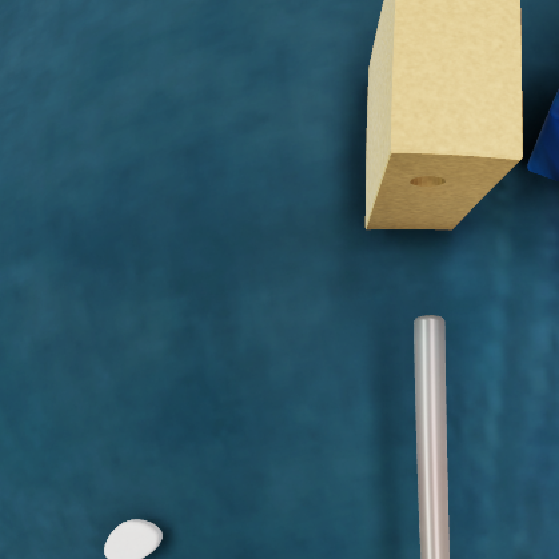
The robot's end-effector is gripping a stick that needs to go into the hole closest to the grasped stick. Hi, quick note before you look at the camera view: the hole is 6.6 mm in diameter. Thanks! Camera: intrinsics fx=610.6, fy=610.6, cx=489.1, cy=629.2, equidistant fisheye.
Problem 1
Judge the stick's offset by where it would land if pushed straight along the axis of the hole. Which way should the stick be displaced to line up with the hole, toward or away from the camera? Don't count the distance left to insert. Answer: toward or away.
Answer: toward
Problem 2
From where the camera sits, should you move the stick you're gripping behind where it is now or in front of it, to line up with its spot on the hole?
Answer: In front
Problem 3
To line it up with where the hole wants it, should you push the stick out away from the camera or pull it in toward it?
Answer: Pull in
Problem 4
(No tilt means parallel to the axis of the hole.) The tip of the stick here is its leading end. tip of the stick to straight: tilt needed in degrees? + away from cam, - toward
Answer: -7°
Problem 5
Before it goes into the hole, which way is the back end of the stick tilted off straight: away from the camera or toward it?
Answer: The back end is tilted 7° toward the camera.
